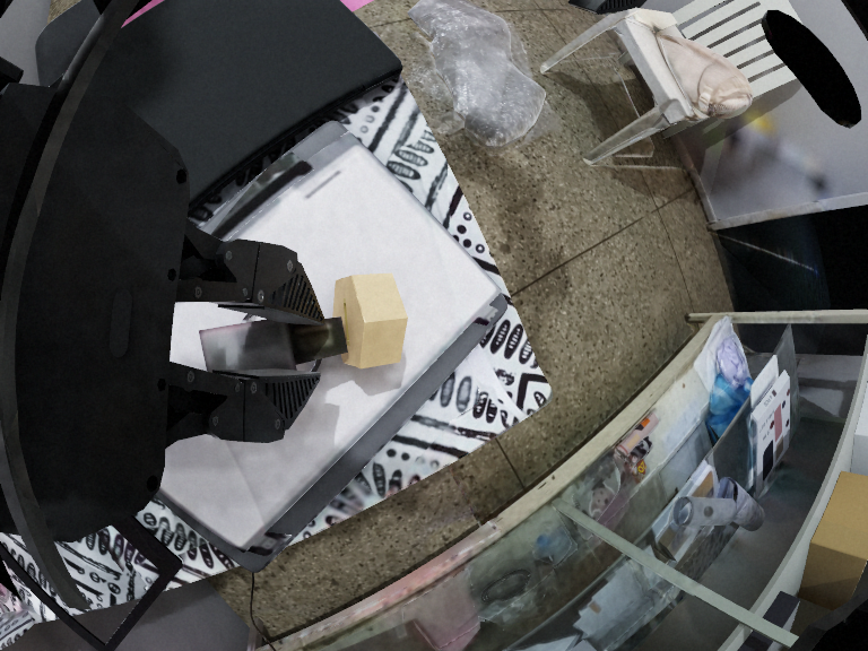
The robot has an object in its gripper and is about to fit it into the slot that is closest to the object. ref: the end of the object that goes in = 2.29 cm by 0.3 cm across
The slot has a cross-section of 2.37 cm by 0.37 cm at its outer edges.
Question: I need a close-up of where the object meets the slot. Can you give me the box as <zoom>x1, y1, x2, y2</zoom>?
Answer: <zoom>190, 200, 400, 410</zoom>
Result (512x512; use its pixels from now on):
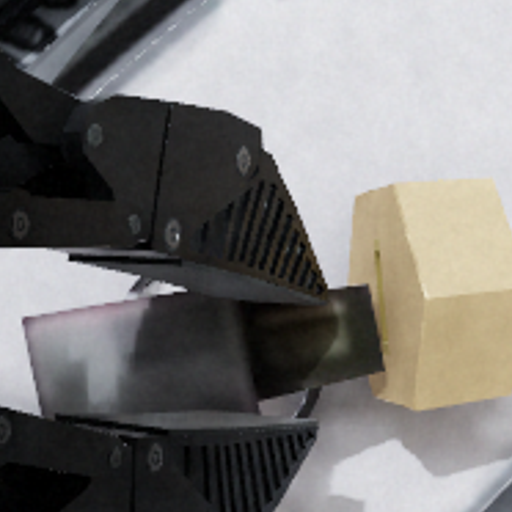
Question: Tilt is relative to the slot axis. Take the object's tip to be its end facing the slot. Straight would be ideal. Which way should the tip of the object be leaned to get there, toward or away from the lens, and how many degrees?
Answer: Toward the lens, 7°
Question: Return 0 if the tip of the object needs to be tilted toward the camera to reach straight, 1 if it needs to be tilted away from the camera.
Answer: 0
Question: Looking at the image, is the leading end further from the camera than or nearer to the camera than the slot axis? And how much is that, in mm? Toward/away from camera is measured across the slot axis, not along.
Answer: Can't tell exactly from this view: probably between 8 mm nearer and 2 mm further. A closer look or another angle would help.
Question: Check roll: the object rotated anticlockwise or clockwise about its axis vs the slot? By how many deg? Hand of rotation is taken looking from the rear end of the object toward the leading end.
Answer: 2 degrees clockwise
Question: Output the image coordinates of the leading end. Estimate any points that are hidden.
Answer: [377, 327]
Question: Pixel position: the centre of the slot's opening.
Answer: [381, 297]
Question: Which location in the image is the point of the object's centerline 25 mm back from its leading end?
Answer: [285, 345]
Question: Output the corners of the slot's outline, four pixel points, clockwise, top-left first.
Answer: [374, 251], [379, 250], [388, 343], [383, 343]
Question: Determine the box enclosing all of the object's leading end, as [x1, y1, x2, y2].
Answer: [369, 282, 385, 371]
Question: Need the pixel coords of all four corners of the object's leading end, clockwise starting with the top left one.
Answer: [369, 282], [373, 283], [385, 371], [380, 369]
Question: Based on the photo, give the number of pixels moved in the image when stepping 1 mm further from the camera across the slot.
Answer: 1.2
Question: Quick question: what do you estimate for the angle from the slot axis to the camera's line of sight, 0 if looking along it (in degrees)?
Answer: 72
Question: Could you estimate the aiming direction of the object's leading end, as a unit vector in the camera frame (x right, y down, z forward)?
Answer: [0.77, -0.16, 0.62]
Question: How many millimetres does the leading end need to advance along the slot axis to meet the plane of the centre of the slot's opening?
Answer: 3 mm
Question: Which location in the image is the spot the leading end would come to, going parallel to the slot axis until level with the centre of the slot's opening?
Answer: [387, 325]
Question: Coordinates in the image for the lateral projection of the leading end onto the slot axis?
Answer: [371, 298]
